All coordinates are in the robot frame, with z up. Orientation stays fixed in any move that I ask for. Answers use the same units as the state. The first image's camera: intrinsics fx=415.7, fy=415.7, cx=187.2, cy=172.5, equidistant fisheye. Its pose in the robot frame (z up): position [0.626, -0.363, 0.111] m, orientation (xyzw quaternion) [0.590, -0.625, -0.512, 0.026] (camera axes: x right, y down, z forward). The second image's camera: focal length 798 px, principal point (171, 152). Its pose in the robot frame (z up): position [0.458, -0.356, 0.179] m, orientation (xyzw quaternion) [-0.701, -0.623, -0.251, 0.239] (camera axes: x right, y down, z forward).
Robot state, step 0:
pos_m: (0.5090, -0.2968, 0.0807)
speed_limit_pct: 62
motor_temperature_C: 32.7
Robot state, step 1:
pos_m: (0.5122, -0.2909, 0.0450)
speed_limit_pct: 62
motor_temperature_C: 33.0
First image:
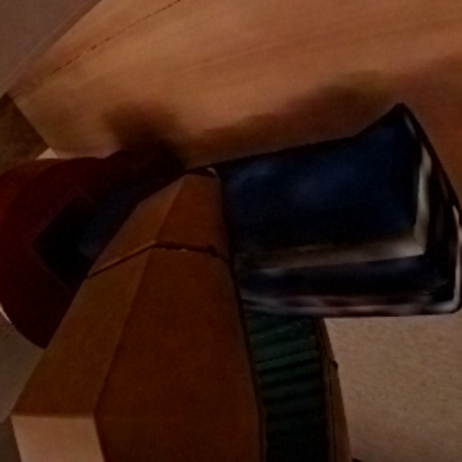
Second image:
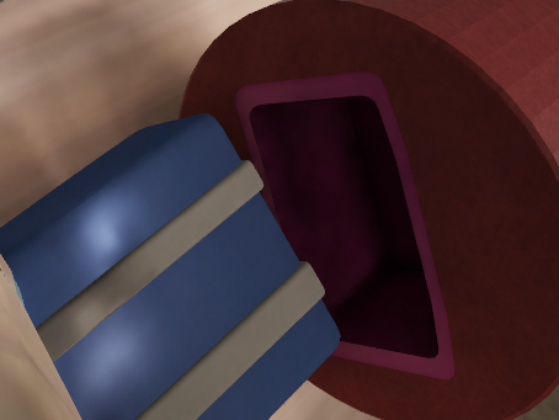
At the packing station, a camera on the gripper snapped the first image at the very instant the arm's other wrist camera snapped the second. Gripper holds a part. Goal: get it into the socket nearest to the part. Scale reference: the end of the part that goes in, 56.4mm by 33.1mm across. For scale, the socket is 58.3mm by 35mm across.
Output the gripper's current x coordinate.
0.5122
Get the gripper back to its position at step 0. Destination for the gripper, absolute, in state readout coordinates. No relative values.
(0.5090, -0.2968, 0.0807)
